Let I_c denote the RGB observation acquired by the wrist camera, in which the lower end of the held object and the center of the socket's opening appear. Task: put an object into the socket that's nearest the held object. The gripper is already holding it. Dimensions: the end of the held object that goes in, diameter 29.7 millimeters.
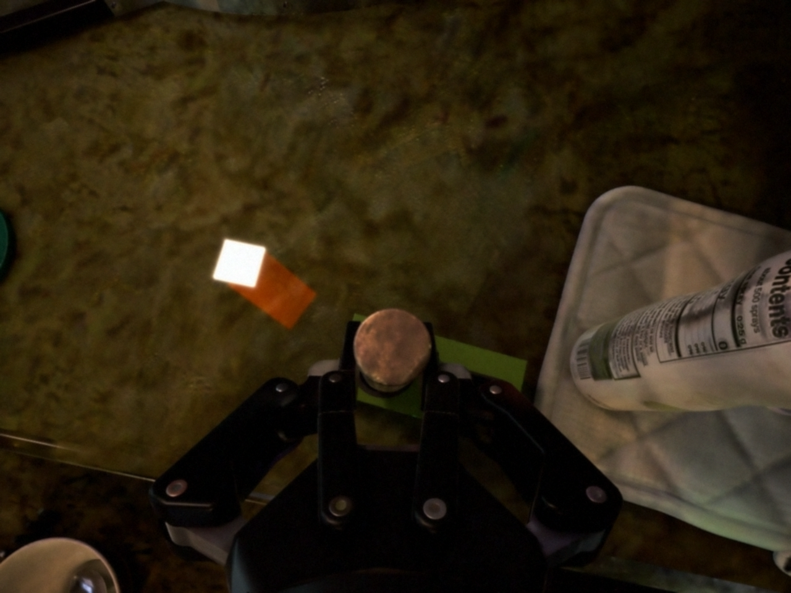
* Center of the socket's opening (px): (384, 363)
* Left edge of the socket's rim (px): (355, 363)
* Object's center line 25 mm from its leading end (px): (389, 359)

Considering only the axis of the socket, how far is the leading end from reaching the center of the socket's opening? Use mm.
Unclear when looking along the axis: probably 0 to 19 mm. A side view would help.
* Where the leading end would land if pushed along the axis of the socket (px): (388, 364)
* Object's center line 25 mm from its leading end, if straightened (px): (388, 360)
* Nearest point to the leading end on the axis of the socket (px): (384, 363)

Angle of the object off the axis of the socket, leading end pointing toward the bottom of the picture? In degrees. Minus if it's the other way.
0

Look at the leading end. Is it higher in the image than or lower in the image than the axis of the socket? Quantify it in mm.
Lower, 0.4 mm

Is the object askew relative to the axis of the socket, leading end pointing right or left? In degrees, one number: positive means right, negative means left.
-1
